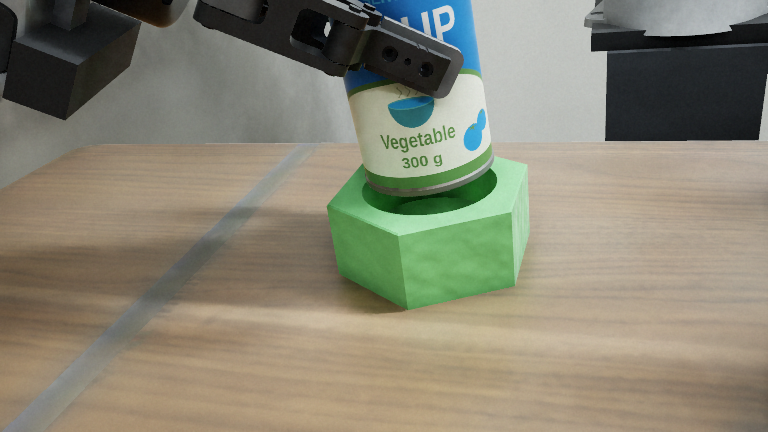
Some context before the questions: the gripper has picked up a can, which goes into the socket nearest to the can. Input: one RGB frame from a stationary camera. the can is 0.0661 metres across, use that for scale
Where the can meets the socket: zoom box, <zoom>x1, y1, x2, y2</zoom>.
<zoom>270, 0, 590, 320</zoom>
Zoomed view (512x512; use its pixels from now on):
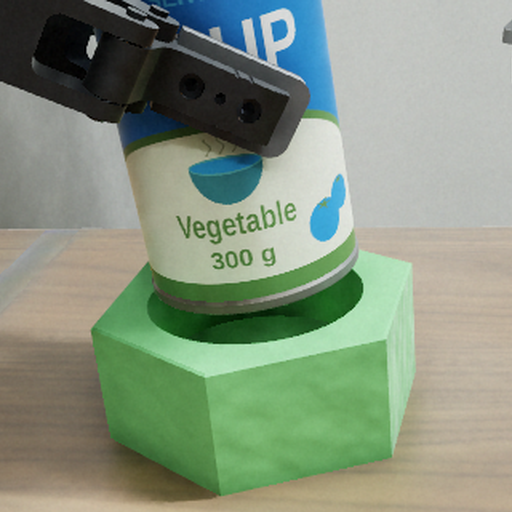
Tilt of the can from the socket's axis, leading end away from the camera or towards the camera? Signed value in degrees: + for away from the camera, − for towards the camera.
0
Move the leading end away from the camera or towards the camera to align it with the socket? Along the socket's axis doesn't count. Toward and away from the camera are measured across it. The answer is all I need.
Towards
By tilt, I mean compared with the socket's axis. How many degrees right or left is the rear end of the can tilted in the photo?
4° left.
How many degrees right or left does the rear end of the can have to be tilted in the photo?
4° right.
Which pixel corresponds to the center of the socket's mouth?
x=254, y=294
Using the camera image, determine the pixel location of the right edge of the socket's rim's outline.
x=362, y=282
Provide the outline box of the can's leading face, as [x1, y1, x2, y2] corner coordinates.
[153, 224, 358, 314]
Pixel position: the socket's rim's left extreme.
x=146, y=305
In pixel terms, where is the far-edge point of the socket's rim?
x=249, y=253
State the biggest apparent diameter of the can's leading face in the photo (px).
208 px
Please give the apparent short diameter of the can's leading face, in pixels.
83 px
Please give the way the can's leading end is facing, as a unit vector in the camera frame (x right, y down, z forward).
[0.20, 0.87, 0.45]
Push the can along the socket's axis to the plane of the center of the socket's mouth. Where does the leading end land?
x=256, y=276
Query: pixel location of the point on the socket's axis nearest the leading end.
x=252, y=283
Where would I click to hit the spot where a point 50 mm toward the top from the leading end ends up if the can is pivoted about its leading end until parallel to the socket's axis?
x=238, y=111
